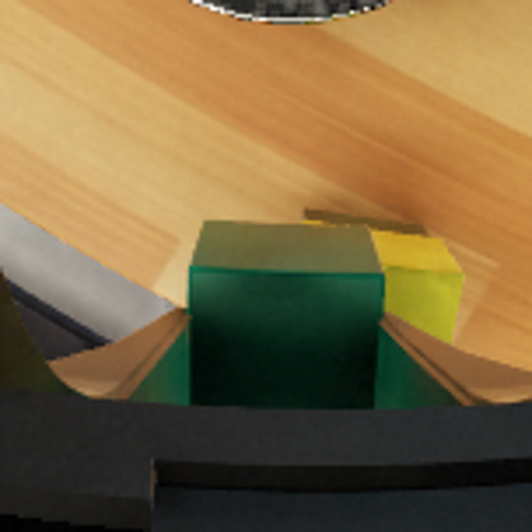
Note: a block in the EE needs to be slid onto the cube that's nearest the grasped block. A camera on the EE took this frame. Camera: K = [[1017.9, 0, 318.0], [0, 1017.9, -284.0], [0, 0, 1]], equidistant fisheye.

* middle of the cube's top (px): (370, 338)
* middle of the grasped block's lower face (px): (283, 298)
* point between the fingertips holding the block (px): (275, 331)
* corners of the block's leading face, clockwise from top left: (202, 217), (370, 224), (362, 372), (198, 366)
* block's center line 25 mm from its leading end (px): (283, 350)
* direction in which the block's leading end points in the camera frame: [-0.03, 0.23, 0.97]
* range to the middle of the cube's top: 19.4 cm
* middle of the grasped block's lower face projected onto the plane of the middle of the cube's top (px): (283, 291)
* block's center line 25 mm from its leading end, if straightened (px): (281, 346)
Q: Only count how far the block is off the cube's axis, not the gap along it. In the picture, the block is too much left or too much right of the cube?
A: Too much left
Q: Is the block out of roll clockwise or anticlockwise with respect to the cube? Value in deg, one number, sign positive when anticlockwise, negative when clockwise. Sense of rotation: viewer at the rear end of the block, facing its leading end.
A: 7
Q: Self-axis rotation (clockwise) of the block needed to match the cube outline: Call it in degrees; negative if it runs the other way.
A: 7
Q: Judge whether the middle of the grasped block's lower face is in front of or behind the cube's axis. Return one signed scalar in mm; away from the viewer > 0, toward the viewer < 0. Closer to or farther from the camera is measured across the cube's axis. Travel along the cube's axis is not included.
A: -10.9
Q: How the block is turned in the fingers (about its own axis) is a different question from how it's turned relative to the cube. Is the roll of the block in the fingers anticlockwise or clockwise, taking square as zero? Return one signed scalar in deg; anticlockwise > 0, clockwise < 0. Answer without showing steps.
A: -1
